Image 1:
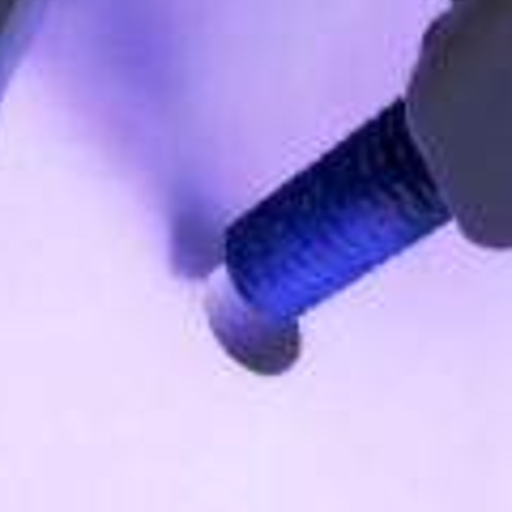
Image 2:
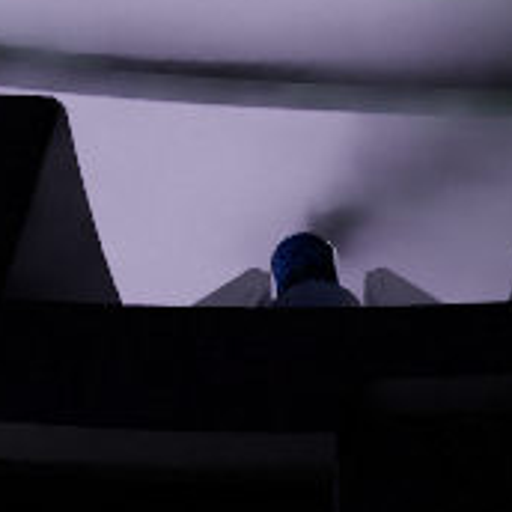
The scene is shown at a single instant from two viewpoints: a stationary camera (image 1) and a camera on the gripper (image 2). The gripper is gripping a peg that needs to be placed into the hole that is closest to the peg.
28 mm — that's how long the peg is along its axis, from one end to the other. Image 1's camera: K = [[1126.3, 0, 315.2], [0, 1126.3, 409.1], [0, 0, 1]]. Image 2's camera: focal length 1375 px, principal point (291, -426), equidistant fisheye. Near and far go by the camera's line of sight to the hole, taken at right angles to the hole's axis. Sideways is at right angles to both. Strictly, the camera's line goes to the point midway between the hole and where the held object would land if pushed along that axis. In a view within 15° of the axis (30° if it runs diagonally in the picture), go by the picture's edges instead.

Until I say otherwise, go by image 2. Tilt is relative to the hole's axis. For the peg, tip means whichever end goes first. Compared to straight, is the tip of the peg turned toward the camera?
Yes
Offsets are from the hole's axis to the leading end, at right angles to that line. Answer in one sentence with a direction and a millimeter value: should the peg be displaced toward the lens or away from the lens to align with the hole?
It should be displaced 3 mm away from the lens.
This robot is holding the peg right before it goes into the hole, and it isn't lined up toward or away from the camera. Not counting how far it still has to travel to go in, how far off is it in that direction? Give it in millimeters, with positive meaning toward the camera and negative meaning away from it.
+3 mm
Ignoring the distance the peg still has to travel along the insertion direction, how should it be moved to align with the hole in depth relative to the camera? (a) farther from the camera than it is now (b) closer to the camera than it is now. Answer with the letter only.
a
